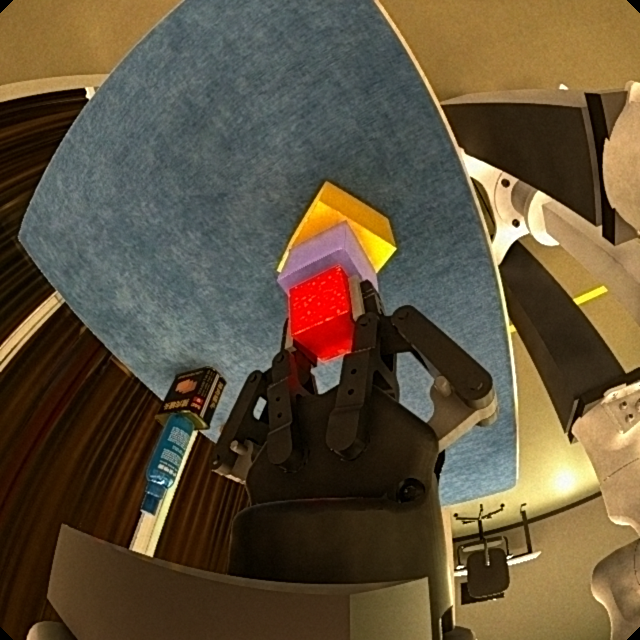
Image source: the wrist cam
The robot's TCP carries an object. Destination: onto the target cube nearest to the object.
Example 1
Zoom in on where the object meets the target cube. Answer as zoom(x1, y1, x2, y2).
zoom(190, 180, 400, 390)
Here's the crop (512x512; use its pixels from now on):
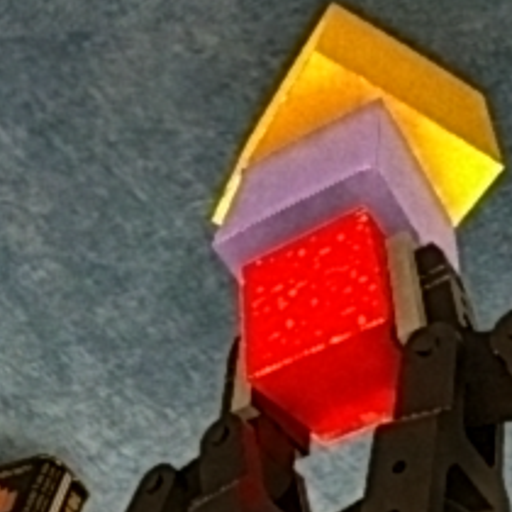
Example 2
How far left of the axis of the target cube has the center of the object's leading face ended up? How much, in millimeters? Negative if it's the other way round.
1
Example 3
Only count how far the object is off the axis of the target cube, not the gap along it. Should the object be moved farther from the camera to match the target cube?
Yes
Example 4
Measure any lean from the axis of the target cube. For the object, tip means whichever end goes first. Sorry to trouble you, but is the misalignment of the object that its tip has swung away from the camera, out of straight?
No
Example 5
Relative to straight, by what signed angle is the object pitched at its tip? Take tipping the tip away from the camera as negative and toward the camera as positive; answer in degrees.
+12.3°
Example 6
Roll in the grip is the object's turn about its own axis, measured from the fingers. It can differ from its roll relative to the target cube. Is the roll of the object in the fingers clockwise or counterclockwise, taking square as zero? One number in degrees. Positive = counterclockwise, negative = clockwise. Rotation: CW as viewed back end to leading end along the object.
-1.8
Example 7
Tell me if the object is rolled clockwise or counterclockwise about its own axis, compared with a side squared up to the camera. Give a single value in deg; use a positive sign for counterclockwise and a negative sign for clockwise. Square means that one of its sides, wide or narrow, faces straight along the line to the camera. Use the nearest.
23.3
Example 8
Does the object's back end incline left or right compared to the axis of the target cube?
right
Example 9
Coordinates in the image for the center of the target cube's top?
(338, 278)
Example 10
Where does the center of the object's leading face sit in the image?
(335, 276)
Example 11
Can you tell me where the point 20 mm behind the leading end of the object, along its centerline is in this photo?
(344, 338)
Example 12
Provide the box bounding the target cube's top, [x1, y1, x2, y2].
[209, 161, 464, 374]
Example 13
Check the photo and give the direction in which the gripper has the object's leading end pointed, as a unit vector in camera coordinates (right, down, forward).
[-0.09, -0.78, 0.62]
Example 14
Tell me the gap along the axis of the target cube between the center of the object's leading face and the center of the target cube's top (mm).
7
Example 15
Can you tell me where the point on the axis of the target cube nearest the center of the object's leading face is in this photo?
(336, 294)
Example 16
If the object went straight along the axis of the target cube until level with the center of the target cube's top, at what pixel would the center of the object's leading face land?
(337, 261)
